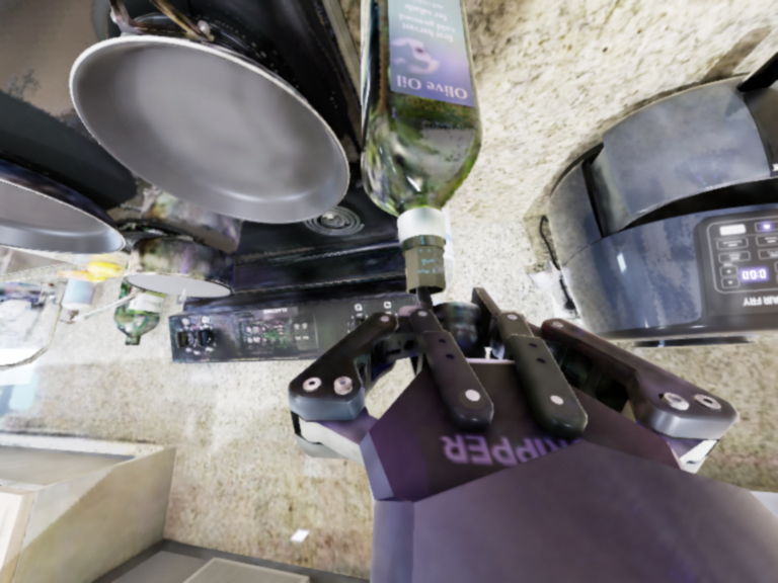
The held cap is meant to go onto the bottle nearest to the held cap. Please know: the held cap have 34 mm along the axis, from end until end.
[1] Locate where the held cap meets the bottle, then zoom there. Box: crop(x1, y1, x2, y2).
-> crop(360, 200, 540, 380)
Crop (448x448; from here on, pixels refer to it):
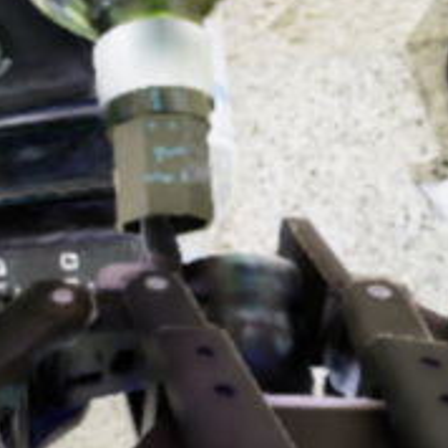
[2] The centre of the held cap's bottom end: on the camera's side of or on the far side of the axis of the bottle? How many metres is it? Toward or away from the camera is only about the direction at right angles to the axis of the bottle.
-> Can't tell exactly from this view: somewhere between 0.0070 m to the camera's side and 0.0040 m to the far side. A closer look or another angle would help.
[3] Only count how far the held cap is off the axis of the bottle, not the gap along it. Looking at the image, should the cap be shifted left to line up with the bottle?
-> Yes
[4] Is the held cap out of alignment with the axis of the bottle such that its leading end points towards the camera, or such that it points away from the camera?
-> away
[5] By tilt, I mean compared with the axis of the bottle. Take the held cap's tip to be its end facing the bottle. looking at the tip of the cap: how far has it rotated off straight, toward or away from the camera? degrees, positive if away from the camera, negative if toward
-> +11.4°
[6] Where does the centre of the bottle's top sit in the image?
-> (164, 226)
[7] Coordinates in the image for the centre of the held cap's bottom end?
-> (233, 278)
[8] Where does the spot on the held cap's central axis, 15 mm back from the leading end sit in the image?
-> (238, 339)
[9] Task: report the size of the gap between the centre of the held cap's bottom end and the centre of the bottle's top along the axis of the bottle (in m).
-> 0.0148 m
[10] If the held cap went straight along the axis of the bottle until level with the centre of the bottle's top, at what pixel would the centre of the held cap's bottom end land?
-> (228, 218)
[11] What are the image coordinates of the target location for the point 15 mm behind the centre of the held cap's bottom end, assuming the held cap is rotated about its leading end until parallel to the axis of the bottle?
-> (239, 341)
